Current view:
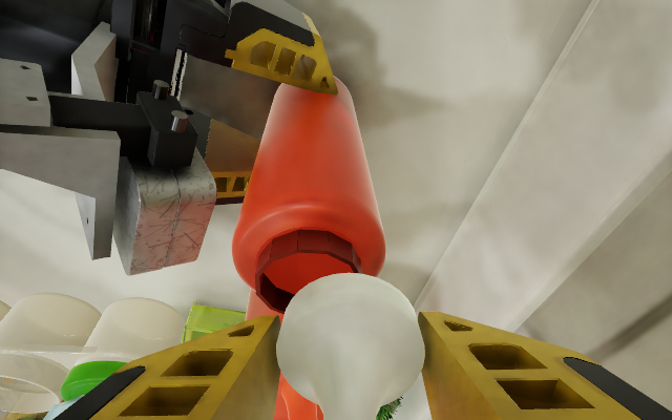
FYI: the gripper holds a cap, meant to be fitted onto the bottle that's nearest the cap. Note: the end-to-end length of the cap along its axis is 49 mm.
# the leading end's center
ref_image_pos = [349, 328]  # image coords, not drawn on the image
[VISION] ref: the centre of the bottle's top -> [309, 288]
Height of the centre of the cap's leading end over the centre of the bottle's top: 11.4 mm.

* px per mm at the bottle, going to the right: 3.2
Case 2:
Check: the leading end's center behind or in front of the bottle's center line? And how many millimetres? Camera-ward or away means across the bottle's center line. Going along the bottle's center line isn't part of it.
behind, 5.4 mm
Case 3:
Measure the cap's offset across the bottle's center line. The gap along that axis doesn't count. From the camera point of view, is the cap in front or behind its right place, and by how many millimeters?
Behind, 5.4 mm
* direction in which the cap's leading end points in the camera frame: [0.04, -0.36, 0.93]
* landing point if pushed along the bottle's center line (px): [346, 296]
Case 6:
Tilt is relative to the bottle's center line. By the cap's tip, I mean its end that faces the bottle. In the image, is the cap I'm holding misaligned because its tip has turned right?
Yes
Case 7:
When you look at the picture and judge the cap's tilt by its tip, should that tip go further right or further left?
The tip should go further left.
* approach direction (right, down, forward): [-0.05, -0.62, 0.78]
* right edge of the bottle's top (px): [363, 285]
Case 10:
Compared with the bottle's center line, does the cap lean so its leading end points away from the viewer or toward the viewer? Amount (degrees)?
away, 18 degrees
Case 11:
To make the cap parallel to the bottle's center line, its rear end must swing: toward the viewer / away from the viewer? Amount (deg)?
away, 18 degrees
